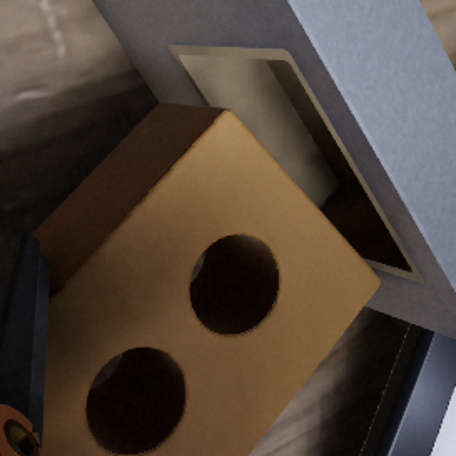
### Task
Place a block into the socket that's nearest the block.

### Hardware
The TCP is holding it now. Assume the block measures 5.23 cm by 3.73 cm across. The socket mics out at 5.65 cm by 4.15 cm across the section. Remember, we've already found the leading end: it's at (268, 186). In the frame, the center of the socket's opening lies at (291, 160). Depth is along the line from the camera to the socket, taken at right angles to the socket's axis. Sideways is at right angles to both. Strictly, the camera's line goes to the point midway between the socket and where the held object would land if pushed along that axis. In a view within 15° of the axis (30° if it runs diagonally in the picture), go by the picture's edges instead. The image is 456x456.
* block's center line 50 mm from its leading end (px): (108, 370)
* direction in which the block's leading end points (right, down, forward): [0.64, -0.68, 0.36]
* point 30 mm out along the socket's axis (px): (196, 257)
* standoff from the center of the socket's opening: 6.1 mm
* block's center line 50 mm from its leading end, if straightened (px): (99, 358)
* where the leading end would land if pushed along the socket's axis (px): (286, 168)
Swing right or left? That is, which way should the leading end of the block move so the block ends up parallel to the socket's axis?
right
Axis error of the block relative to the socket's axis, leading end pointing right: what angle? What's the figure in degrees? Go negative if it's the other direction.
-3
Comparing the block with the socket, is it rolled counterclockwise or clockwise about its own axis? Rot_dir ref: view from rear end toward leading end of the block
counterclockwise
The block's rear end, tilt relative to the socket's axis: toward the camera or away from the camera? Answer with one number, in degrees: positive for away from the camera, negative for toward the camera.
7
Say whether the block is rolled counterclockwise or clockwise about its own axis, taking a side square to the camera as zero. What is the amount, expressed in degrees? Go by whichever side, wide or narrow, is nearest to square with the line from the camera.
clockwise, 25 deg
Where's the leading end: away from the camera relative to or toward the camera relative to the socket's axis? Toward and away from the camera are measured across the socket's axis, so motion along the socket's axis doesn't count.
away
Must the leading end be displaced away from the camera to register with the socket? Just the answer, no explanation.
no
